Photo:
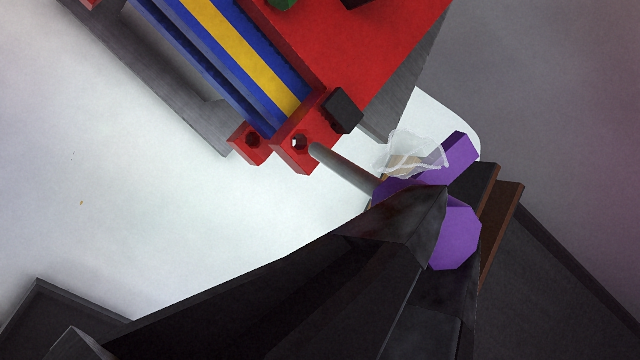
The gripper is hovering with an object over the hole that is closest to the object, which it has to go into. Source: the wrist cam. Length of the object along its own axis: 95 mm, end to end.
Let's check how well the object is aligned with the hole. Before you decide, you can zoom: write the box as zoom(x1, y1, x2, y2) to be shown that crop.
zoom(240, 100, 380, 240)
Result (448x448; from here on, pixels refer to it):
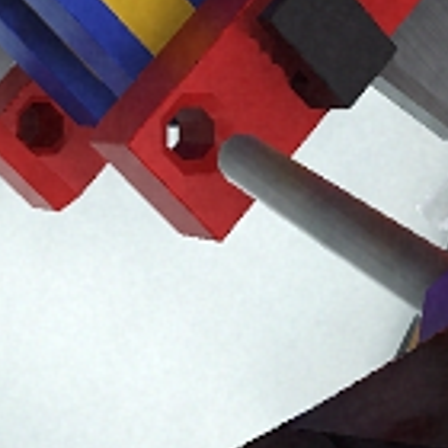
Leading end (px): [227, 148]
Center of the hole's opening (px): [198, 133]
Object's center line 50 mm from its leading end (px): [401, 263]
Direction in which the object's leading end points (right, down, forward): [-0.36, -0.29, 0.89]
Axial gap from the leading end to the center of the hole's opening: 18.4 mm
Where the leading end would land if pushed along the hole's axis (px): [164, 144]
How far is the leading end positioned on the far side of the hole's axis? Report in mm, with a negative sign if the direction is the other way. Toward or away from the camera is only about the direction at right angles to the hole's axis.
-5.1
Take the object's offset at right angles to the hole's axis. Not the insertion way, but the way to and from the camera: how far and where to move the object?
5.1 mm farther from the camera
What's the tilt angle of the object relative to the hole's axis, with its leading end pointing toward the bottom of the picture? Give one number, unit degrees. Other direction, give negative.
-11
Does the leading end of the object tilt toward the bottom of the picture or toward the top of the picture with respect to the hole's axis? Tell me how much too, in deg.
Up, 11°
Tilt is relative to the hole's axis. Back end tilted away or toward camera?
toward
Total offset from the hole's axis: 5.4 mm
